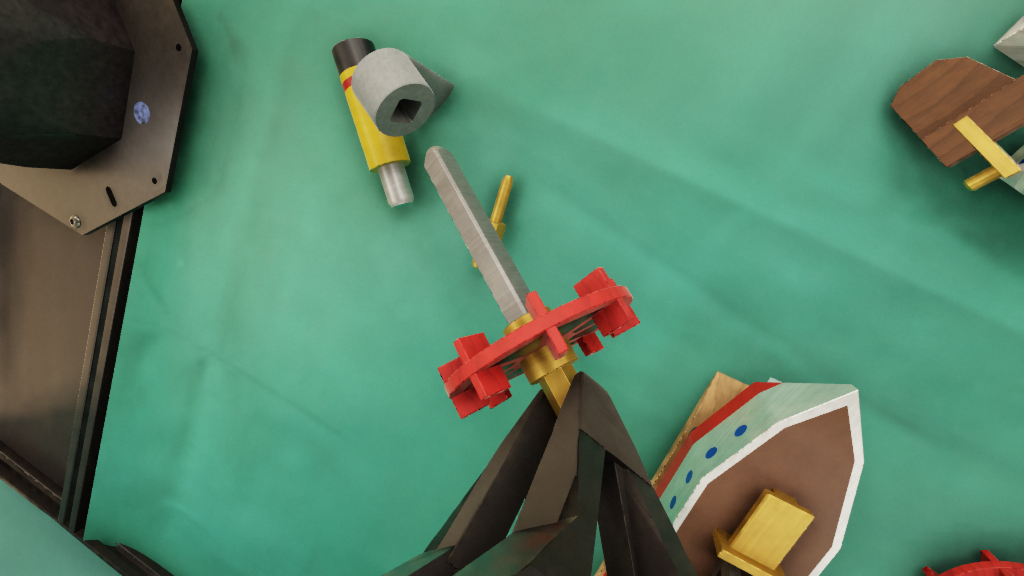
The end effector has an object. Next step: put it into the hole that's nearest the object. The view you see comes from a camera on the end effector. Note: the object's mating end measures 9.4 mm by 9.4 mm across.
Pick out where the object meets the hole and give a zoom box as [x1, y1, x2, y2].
[320, 60, 510, 250]
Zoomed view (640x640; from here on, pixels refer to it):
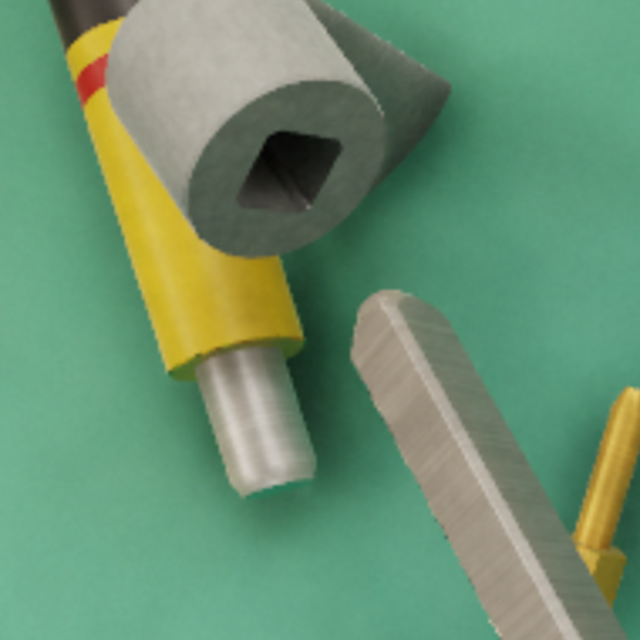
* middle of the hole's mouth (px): (289, 173)
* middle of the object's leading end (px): (382, 308)
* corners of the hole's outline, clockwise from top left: (271, 128), (346, 141), (306, 214), (232, 206)
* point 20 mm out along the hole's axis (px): (374, 294)
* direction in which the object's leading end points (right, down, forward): [-0.46, -0.84, 0.29]
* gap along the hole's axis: 23 mm
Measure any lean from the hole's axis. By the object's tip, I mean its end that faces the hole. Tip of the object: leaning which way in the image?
Right
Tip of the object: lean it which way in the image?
Left
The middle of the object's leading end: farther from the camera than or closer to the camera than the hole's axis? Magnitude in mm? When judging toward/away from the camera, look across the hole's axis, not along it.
closer, 2 mm
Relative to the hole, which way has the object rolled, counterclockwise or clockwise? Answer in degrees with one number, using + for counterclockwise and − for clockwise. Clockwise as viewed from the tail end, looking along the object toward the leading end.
-2.8
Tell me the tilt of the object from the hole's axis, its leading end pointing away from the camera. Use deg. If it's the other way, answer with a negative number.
+4.4
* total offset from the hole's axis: 2 mm
